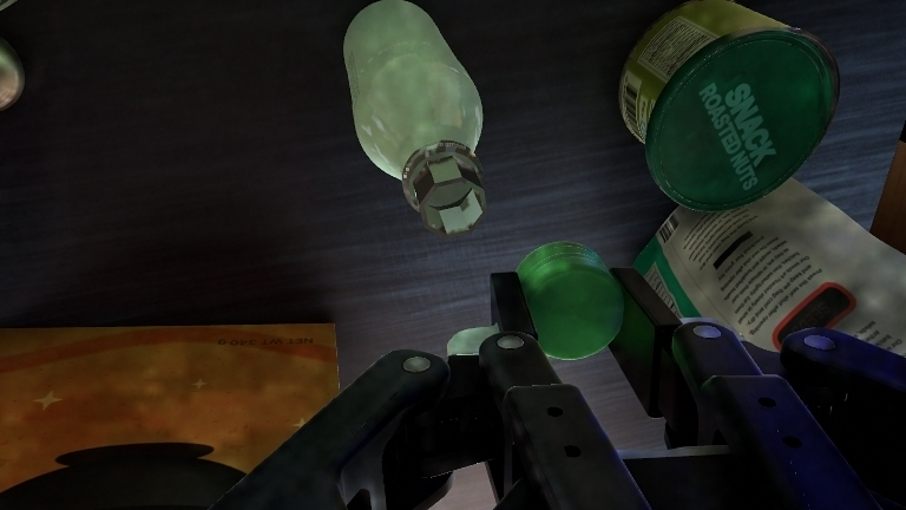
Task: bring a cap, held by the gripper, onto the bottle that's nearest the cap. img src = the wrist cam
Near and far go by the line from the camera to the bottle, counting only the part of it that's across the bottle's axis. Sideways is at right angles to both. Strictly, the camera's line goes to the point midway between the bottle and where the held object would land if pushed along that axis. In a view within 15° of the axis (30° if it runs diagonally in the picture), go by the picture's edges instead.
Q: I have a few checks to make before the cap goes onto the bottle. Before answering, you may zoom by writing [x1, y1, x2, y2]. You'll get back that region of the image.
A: [340, 90, 710, 460]
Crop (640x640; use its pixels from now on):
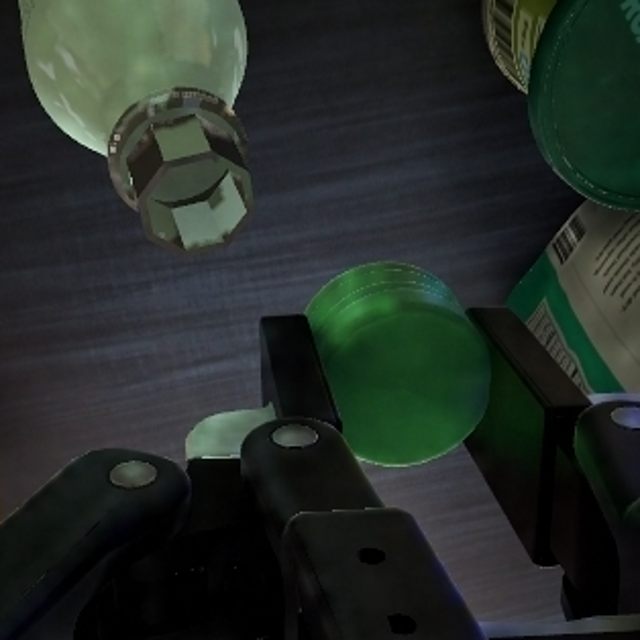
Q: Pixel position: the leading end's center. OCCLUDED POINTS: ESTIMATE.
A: [378, 337]
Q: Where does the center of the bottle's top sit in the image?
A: [197, 205]
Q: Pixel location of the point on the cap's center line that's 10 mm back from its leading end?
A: [392, 364]
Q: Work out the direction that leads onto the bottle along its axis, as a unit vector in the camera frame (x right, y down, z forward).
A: [-0.19, -0.55, 0.82]
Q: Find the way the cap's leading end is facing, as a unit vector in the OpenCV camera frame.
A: [-0.06, -0.35, 0.93]
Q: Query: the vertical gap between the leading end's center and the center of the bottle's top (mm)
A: 30.8
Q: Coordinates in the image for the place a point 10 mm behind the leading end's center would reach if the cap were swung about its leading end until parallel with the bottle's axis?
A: [400, 377]
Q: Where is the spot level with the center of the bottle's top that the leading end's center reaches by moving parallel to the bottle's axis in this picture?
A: [321, 235]
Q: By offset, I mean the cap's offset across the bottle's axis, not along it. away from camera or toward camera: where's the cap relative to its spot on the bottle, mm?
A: away from camera, 16.4 mm
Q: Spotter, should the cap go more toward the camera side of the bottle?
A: Yes
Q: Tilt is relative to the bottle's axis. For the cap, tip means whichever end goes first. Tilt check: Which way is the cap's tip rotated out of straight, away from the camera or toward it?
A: The tip is rotated 15.1° away from the camera.
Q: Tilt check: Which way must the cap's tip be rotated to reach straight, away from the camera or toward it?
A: The tip must be rotated 15.1° toward the camera.
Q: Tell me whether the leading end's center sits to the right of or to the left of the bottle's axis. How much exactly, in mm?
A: 17.3 mm right
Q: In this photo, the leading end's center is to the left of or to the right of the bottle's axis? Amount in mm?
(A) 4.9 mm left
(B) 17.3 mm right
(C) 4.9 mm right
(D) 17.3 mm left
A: B
